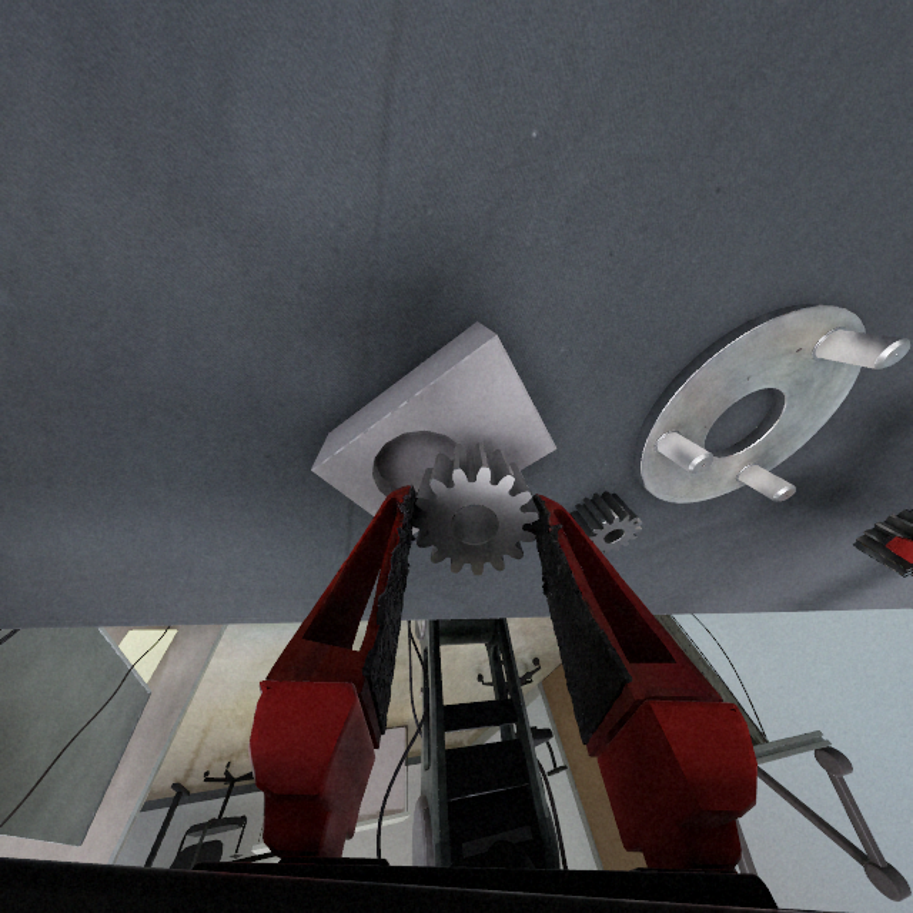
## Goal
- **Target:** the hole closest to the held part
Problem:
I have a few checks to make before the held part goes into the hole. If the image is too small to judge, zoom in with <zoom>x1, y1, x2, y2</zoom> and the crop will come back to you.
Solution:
<zoom>300, 320, 640, 660</zoom>
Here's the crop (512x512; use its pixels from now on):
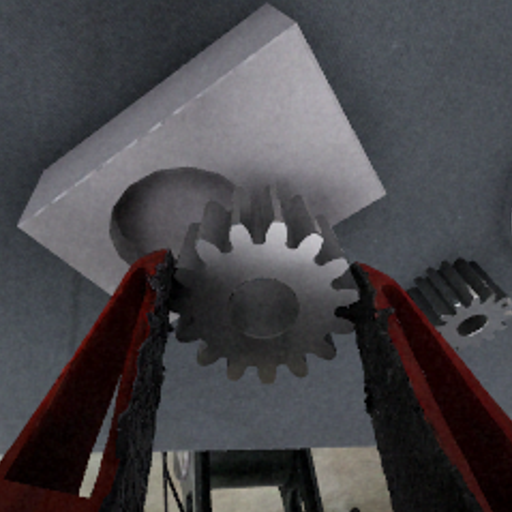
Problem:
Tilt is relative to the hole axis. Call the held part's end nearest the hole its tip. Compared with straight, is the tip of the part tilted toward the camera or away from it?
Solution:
The tip is tilted 15.7° away from the camera.
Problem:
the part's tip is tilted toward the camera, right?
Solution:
no
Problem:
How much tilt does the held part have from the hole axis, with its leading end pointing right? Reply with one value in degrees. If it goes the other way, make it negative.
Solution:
+7.8
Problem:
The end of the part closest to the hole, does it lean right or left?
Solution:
It leans right.
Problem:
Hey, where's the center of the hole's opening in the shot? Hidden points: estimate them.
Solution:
(183, 229)
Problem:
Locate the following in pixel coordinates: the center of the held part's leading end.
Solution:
(258, 256)
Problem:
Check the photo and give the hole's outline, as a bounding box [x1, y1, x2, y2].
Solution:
[109, 166, 253, 281]
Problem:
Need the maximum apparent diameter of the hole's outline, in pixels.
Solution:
144 px
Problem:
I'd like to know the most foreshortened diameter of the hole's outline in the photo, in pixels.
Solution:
113 px
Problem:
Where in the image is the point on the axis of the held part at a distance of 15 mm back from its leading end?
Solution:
(261, 285)
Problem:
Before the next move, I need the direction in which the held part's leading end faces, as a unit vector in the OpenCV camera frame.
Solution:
[0.02, -0.34, 0.94]
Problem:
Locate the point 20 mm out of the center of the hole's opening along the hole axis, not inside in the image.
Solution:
(186, 274)
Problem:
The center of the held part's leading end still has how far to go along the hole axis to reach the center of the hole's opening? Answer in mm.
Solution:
18 mm
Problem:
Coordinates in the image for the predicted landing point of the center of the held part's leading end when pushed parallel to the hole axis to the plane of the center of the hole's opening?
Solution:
(247, 219)
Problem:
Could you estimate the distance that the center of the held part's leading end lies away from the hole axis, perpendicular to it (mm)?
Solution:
20 mm
